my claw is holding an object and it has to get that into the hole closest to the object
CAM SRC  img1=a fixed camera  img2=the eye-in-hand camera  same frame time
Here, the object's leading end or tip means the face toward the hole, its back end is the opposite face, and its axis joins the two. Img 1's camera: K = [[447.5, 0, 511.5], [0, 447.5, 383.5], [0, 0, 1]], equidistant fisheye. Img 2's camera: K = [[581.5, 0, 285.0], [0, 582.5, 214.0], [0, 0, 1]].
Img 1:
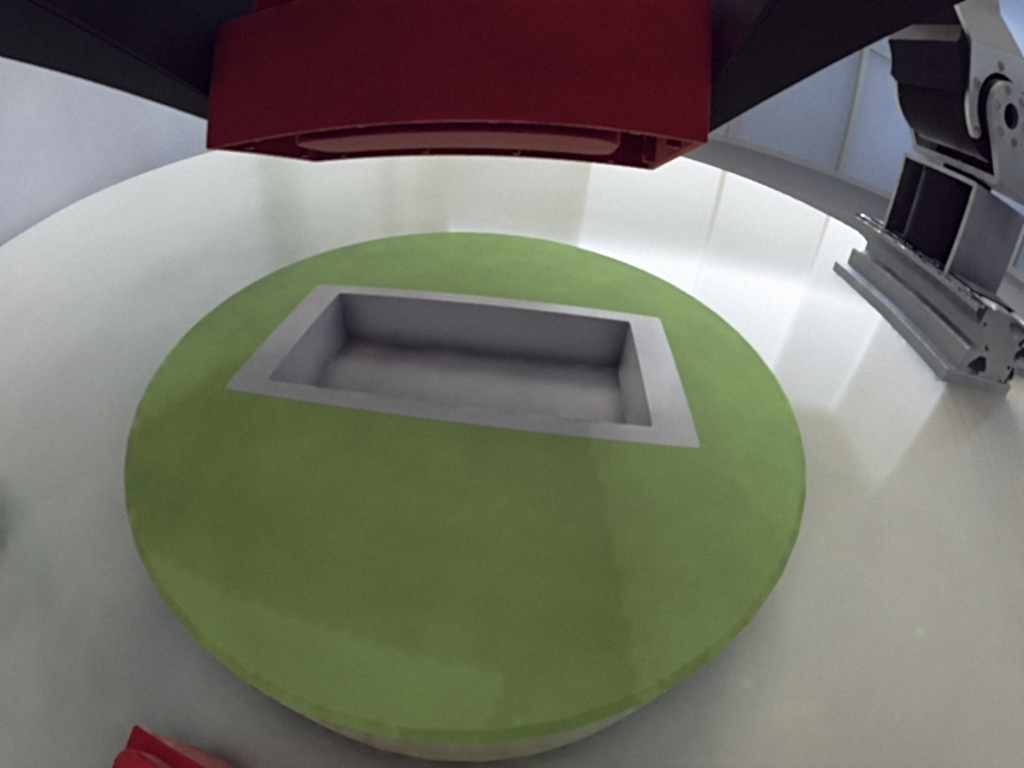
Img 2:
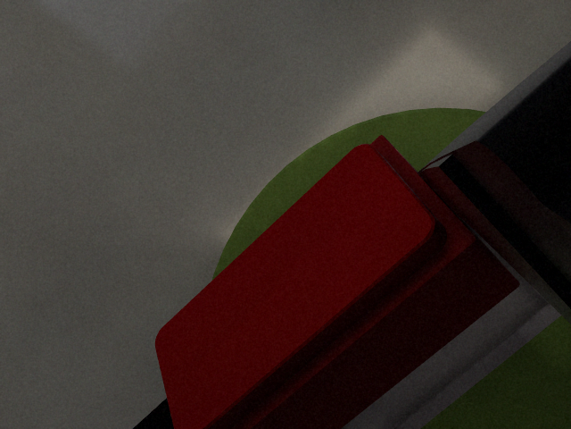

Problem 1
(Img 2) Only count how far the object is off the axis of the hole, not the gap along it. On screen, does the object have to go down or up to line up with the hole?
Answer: Up

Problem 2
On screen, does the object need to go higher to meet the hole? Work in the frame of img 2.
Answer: Yes

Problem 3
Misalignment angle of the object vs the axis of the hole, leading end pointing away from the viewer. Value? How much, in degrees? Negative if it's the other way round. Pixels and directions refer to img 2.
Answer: -15

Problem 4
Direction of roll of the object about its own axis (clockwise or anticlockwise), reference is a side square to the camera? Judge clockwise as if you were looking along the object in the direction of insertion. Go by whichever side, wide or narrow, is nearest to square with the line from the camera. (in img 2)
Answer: Clockwise

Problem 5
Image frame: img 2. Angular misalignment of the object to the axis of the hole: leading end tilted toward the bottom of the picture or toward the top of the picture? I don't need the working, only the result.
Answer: Down

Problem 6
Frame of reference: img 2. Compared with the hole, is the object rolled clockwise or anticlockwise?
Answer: Clockwise

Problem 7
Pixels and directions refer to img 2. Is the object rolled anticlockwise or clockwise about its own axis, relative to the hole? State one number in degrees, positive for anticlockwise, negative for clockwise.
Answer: -2
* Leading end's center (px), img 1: (450, 142)
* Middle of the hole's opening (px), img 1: (464, 345)
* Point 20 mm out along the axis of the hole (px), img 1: (466, 241)
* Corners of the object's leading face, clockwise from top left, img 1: (203, 149), (709, 143), (653, 171), (314, 162)
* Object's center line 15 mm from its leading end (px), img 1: (457, 48)
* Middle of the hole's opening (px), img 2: (402, 335)
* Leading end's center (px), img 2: (347, 331)
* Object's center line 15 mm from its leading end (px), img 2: (303, 306)
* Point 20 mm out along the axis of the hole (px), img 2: (377, 326)
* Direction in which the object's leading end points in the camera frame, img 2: [0.61, 0.44, 0.66]
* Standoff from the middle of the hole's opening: 36.2 mm
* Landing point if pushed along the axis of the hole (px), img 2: (399, 346)
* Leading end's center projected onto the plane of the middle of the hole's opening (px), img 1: (449, 349)
